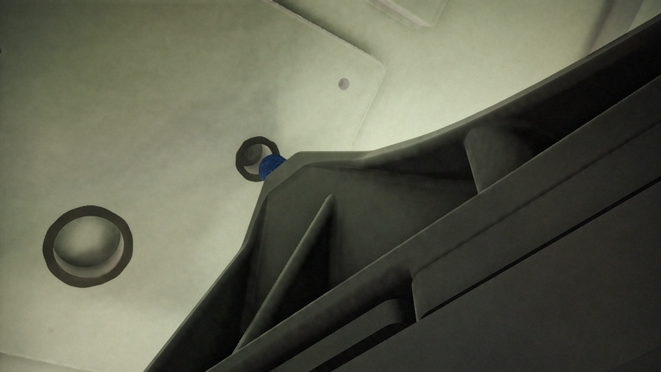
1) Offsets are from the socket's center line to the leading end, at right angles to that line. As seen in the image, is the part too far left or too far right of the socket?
Too far right

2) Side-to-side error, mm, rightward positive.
2.3 mm

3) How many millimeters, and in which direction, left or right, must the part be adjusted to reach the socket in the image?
2.3 mm, left

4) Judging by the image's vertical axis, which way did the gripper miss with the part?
Down

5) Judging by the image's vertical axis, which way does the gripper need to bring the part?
Up
